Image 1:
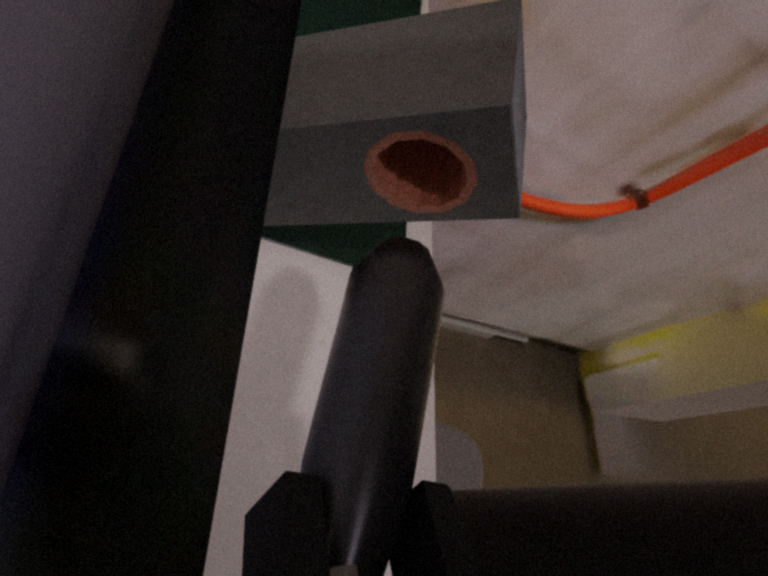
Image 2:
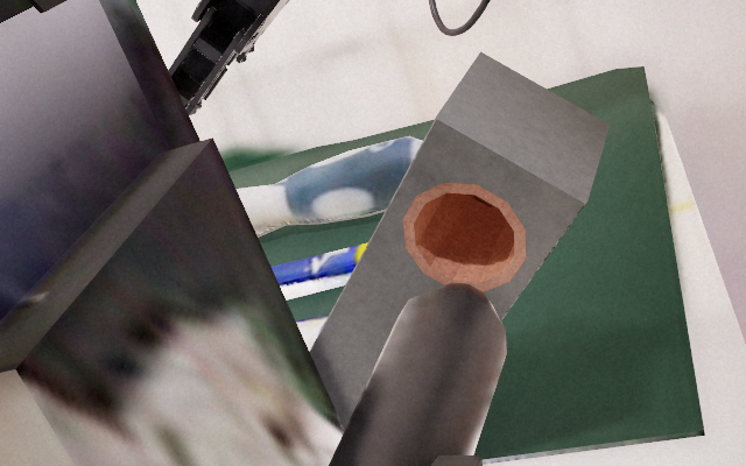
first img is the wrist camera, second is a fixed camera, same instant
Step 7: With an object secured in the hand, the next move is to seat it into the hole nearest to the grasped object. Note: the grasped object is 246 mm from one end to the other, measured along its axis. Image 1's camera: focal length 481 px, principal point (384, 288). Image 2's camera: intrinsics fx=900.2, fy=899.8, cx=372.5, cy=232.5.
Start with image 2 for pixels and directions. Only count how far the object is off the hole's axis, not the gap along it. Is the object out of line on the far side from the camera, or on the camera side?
On the far side from the camera, 3.2 mm.

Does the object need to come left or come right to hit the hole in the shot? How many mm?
Left, 6.3 mm

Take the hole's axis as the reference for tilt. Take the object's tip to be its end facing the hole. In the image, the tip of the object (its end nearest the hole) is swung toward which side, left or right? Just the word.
left
